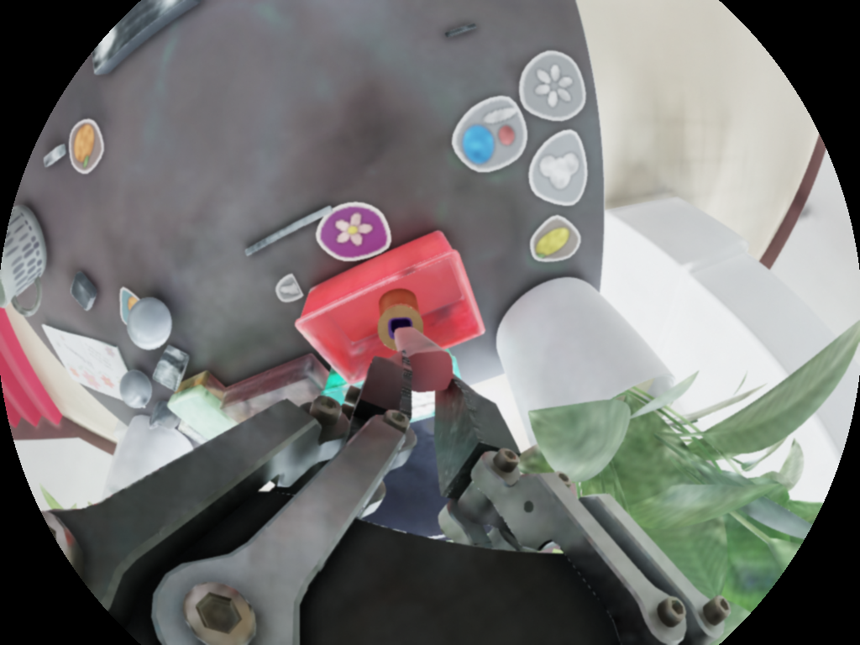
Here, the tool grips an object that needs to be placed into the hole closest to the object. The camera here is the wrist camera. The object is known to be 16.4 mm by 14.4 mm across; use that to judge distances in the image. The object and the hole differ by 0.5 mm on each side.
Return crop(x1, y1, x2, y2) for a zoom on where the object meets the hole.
crop(370, 280, 470, 380)
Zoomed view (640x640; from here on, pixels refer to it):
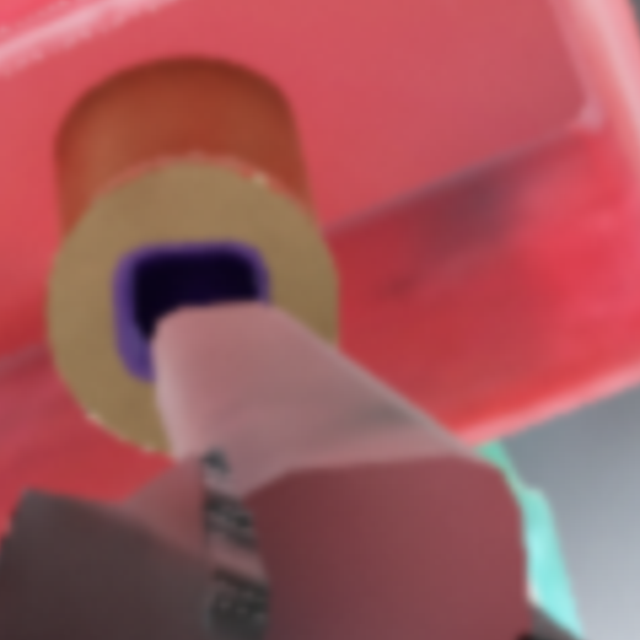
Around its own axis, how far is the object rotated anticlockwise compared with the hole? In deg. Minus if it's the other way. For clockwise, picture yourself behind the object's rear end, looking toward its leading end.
+1
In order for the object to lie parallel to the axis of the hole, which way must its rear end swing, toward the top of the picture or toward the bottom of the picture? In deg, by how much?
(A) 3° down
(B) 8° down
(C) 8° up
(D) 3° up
A
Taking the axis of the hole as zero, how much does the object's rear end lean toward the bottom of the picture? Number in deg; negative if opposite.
-3
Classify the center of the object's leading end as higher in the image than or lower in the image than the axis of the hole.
Lower
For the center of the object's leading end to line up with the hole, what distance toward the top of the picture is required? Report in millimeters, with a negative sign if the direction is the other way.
+4
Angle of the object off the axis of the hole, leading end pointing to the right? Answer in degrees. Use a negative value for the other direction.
-4
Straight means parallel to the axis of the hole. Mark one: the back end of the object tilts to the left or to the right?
right
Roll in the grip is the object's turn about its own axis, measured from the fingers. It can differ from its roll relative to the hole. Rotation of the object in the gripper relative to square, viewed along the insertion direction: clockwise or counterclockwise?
Counterclockwise
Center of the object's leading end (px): (224, 365)
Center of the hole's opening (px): (192, 311)
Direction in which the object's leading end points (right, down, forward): [-0.15, -0.05, 0.99]
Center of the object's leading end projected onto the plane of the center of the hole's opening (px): (224, 341)
